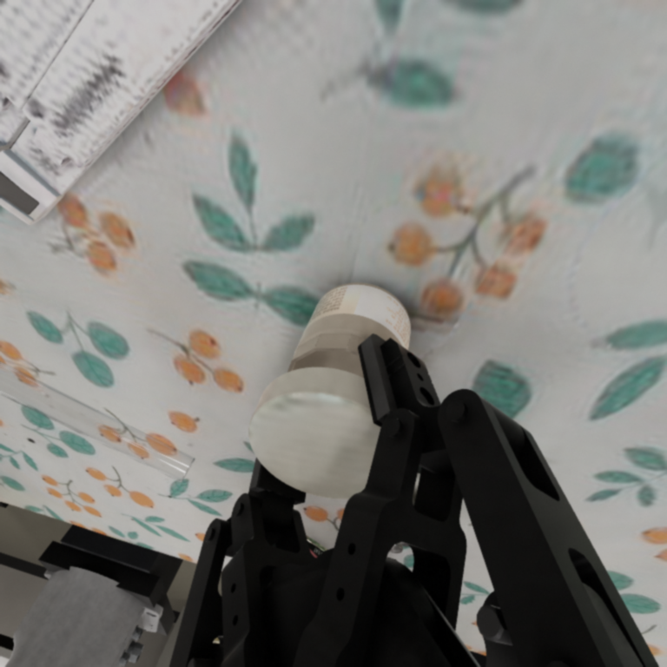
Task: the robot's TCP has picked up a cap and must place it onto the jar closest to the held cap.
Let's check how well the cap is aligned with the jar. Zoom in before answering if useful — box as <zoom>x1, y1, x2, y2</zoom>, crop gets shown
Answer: <zoom>250, 300, 460, 510</zoom>
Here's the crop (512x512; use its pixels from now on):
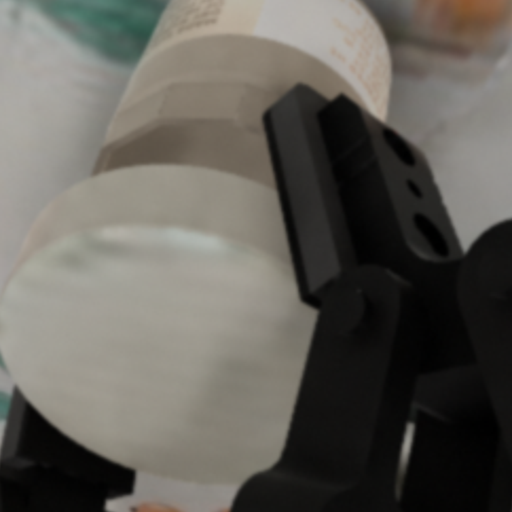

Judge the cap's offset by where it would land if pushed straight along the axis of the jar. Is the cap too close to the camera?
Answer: Yes.

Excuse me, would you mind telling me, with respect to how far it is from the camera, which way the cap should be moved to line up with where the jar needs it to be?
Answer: Farther from the camera

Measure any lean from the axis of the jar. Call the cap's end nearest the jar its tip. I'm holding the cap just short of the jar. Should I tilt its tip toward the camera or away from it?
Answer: Toward the camera.

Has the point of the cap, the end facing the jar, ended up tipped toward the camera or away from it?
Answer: Away from it

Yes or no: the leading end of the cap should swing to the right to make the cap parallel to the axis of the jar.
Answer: Yes

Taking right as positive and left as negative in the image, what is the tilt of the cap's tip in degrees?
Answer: -2°

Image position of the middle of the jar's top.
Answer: (221, 227)

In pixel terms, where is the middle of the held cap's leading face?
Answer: (195, 304)

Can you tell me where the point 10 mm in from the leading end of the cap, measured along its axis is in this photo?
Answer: (181, 356)

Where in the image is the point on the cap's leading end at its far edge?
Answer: (164, 410)

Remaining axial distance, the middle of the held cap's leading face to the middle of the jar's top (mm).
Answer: 18 mm

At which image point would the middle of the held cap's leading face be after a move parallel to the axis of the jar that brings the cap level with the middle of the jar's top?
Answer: (220, 219)

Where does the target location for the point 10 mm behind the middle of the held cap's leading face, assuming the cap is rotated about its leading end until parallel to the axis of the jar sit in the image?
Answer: (178, 358)

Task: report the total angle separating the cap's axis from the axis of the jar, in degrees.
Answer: 4 degrees
